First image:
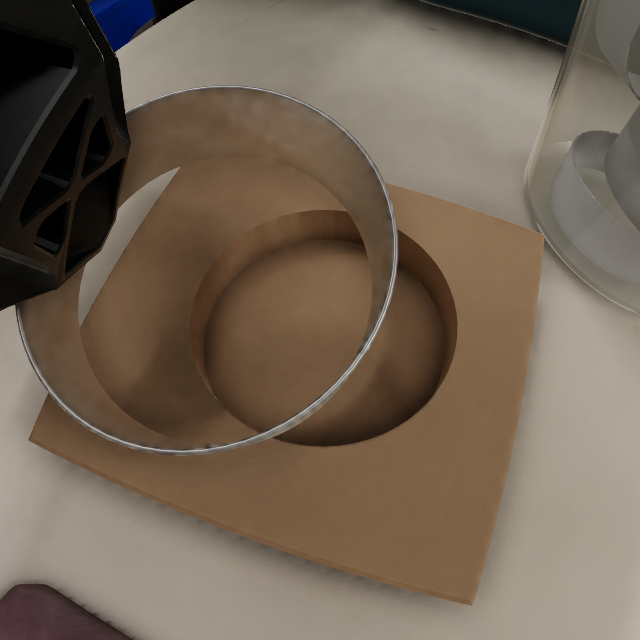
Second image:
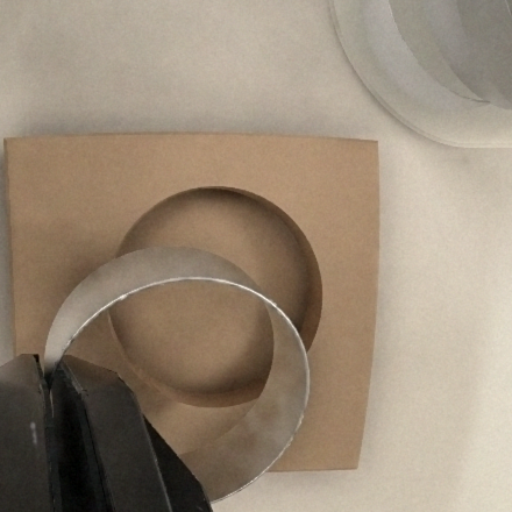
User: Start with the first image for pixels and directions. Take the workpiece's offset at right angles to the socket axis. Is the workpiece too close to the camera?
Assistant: Yes.
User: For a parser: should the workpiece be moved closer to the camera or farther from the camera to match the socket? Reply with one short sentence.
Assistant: It should be moved farther from the camera.
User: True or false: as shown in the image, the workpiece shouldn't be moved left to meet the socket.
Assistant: True
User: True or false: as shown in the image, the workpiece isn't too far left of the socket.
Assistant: False
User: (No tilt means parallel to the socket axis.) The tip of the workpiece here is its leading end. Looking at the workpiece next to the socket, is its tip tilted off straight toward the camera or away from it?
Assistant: Its tip is tilted off away from the camera.
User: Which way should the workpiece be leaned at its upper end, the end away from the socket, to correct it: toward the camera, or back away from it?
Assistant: Back away from it
